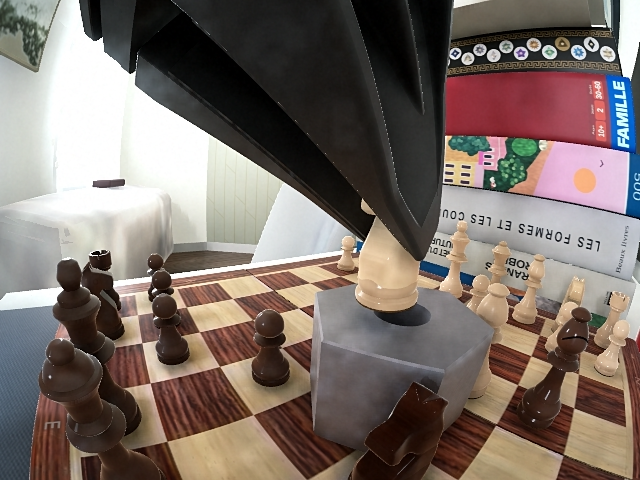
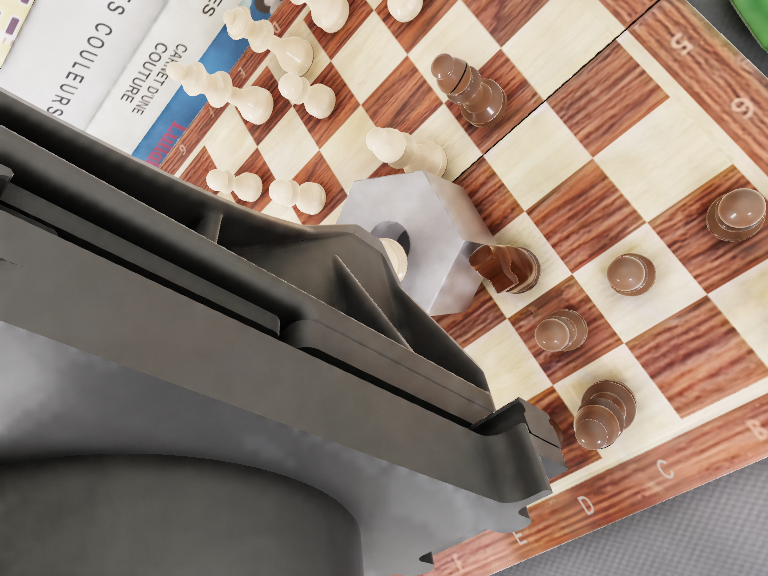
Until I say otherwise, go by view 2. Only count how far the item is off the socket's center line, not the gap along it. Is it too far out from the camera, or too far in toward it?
Too far in toward the camera, 3 mm.
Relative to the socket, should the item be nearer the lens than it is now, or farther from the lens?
Farther
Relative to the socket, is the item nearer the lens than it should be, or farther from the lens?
Nearer
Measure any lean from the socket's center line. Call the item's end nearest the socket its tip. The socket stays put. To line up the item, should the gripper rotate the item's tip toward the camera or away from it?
Rotate the tip 2° toward the camera.
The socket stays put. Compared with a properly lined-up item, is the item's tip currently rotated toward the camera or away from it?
The tip is rotated 2° away from the camera.
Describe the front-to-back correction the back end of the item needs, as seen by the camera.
Leaning away from the camera
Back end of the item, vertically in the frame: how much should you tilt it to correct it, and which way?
4°, up
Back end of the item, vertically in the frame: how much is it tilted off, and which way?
4°, down
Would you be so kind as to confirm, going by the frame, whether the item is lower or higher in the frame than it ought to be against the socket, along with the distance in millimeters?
Lower, 6 mm
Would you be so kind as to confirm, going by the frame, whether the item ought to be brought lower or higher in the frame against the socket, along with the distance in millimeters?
Higher, 6 mm
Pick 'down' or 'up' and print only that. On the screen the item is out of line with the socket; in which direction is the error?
down
